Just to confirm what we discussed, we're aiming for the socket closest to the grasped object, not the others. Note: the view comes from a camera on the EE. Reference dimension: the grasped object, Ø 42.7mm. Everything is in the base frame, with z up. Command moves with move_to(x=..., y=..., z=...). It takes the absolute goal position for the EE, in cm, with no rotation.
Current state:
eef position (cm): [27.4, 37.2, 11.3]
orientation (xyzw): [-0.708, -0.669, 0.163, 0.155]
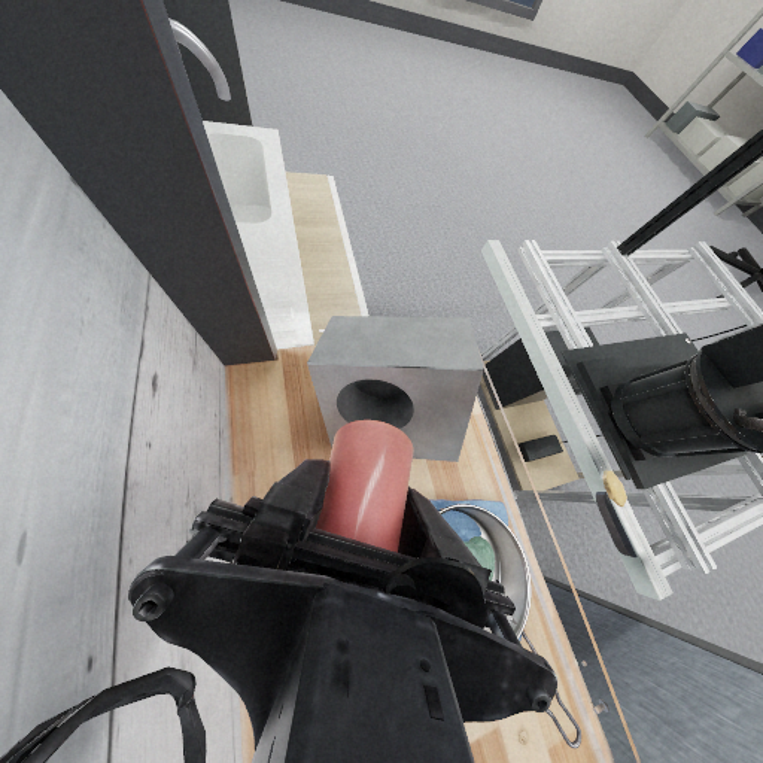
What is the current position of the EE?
[27.4, 37.2, 11.3]
